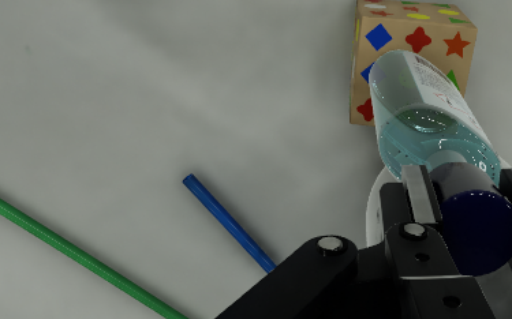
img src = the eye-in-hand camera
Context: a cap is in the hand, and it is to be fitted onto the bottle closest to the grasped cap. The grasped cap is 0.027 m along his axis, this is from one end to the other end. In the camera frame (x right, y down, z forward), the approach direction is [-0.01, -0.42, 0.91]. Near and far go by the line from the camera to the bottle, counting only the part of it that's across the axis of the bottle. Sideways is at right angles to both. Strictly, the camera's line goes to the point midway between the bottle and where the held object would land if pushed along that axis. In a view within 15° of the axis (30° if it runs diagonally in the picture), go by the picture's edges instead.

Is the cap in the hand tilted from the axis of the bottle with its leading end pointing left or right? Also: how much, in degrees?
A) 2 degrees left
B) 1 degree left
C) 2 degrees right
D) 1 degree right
A

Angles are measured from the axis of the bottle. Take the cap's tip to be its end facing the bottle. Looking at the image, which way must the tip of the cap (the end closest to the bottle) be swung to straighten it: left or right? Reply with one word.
right

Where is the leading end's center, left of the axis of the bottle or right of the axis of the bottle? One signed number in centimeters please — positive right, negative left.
-0.03

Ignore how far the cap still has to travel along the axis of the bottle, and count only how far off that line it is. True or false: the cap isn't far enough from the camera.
True

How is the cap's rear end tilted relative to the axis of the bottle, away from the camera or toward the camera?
toward

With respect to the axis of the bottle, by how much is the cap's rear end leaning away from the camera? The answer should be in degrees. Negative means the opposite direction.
-7
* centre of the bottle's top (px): [445, 171]
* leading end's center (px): [455, 199]
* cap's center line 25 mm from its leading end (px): [473, 233]
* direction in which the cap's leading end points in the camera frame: [0.00, -0.30, 0.95]
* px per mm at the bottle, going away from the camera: 2.7
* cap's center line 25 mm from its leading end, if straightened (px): [473, 243]
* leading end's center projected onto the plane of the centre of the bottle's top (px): [444, 169]
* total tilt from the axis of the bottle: 7 degrees
